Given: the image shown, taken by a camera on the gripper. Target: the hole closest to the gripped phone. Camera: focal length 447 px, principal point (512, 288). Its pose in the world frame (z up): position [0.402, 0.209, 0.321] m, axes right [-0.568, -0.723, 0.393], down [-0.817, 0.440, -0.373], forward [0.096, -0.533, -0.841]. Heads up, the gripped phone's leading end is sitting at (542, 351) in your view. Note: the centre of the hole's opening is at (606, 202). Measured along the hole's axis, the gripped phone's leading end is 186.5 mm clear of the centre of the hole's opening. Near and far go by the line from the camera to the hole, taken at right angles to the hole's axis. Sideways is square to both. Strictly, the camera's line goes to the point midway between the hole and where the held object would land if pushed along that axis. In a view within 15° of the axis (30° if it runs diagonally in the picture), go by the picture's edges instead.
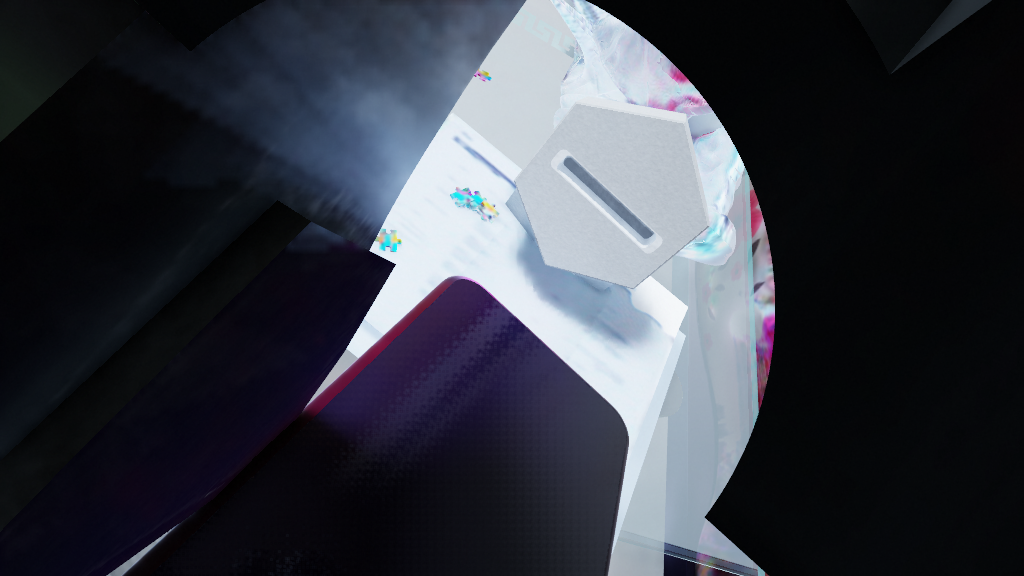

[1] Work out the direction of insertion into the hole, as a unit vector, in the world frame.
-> [0.25, -0.88, -0.41]
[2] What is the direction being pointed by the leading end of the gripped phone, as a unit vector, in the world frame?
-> [0.25, -0.88, -0.40]
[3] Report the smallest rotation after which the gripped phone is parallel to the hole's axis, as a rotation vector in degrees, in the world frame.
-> [0, 0, 0]
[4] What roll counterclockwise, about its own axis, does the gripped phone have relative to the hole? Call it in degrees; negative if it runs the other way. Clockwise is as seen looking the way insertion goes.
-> -1
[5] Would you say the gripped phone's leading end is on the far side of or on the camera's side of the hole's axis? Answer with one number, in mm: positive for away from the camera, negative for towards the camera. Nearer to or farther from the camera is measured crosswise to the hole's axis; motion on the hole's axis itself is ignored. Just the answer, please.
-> -3.6
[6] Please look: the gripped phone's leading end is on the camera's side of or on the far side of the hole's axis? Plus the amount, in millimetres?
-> Camera's side, 3.6 mm
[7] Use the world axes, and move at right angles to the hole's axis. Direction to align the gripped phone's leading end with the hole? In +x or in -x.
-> +x
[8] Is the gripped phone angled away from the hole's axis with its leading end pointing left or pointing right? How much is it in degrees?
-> 0 degrees
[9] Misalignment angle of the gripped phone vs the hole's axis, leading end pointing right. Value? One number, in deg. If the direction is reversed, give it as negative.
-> 0
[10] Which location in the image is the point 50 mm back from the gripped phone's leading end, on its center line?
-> (487, 460)
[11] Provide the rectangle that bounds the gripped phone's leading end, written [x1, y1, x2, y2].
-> [464, 278, 619, 419]
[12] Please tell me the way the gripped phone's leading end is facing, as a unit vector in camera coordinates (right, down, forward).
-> [0.34, -0.44, 0.83]
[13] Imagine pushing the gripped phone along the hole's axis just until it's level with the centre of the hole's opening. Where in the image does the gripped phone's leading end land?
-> (616, 201)
